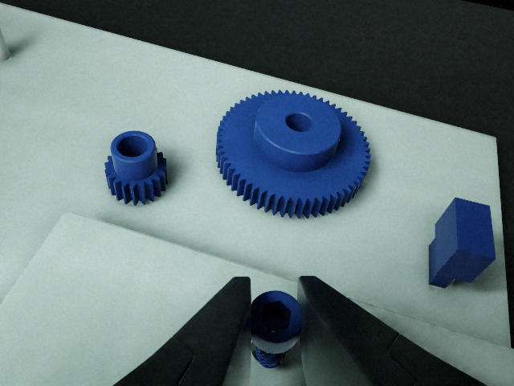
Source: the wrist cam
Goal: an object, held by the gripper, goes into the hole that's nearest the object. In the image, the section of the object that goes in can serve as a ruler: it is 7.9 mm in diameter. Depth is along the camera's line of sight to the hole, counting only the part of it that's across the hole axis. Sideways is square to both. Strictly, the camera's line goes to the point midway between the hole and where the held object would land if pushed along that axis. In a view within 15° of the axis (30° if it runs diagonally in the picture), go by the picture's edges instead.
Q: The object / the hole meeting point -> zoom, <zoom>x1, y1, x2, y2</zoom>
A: <zoom>210, 256, 340, 386</zoom>
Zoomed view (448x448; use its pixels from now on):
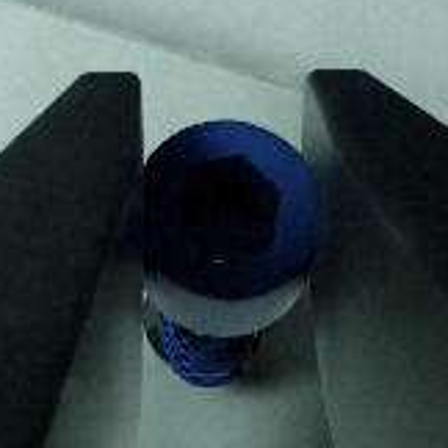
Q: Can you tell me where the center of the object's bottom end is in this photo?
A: (208, 335)
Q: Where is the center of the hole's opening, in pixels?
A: (199, 316)
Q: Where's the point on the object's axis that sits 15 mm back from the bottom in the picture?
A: (218, 271)
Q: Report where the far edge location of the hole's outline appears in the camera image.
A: (218, 266)
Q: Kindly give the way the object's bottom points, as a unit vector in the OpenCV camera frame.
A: [-0.02, 0.59, 0.81]
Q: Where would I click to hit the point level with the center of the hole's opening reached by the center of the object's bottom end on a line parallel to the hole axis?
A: (204, 345)
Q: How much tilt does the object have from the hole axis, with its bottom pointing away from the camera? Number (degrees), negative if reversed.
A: +4
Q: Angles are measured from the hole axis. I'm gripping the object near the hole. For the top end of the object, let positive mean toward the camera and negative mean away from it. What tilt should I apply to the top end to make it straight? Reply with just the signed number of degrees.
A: -4
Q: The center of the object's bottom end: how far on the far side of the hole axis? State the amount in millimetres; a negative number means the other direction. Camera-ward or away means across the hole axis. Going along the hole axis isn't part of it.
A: -2
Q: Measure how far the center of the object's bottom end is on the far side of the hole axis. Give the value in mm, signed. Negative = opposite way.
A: -2
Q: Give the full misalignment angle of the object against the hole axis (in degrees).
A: 5°
